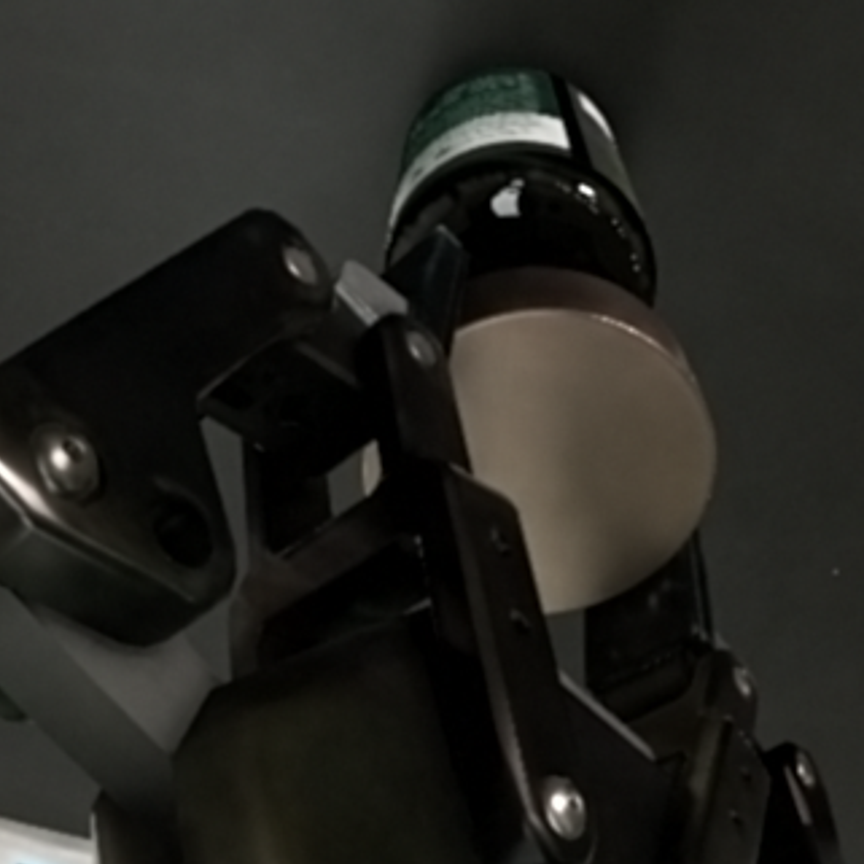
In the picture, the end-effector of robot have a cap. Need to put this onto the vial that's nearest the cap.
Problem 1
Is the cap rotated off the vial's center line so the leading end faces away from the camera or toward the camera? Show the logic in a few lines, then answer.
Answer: If it were straight, the cap would be seen about 34° from end-on
It's seen about 29° from end-on
Its rear end leans 34 - 29 = 5° toward the camera, so its leading end points away from the camera
Final answer: Away
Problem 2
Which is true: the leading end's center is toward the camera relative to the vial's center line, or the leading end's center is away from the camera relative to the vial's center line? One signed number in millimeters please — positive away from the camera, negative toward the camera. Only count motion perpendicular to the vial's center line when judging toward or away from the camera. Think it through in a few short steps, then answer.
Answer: Leading end at (533, 419), vial at (526, 346)
Gap along the axis ≈ 43.7 mm
Pushed straight on, it lands at (521, 299)
Its miss has a component of 47.4 px toward the camera
Scale that way ≈ 4.29 px/mm
Offset = 47.4 / 4.29 = 11.0 mm
Final answer: -11.0
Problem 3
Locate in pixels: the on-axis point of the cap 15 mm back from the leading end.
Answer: (538, 466)
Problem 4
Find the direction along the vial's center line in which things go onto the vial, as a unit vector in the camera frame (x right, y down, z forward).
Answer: [0.03, -0.53, 0.85]
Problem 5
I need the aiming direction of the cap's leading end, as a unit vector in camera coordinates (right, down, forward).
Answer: [0.03, -0.45, 0.89]
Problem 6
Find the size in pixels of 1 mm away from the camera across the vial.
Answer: 4.2
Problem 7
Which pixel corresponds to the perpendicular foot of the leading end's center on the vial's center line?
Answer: (538, 472)
